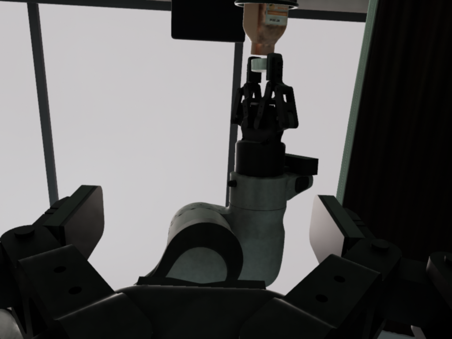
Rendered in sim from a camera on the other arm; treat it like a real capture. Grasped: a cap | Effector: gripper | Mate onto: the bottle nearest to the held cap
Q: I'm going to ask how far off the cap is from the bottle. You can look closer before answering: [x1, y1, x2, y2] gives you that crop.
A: [230, 20, 330, 120]
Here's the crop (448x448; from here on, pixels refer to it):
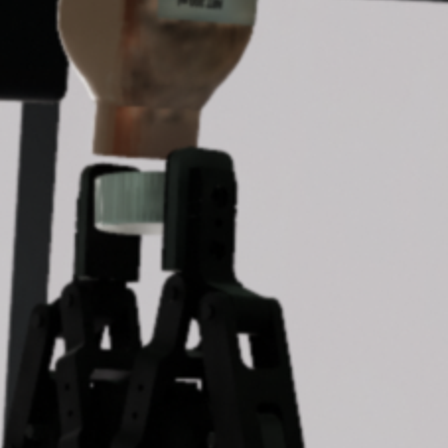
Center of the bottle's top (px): (143, 157)
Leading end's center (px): (158, 179)
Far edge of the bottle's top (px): (143, 155)
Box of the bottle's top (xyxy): [90, 153, 196, 160]
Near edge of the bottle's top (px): (143, 158)
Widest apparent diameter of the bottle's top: 106 px
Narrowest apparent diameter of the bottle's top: 3 px
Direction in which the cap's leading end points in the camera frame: [0.02, -0.99, -0.16]
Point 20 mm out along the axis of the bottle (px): (138, 219)
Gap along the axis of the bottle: 6 mm
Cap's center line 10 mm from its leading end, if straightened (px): (156, 211)
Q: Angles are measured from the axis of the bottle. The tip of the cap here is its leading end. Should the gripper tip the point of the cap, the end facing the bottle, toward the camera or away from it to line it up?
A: Toward the camera
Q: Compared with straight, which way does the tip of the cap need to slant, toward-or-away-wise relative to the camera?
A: Toward the camera
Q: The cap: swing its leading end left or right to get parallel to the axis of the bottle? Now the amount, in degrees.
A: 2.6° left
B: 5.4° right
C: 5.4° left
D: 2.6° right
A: D
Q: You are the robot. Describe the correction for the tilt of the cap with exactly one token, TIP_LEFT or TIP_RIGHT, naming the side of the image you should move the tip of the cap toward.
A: TIP_RIGHT
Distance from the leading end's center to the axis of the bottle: 10 mm
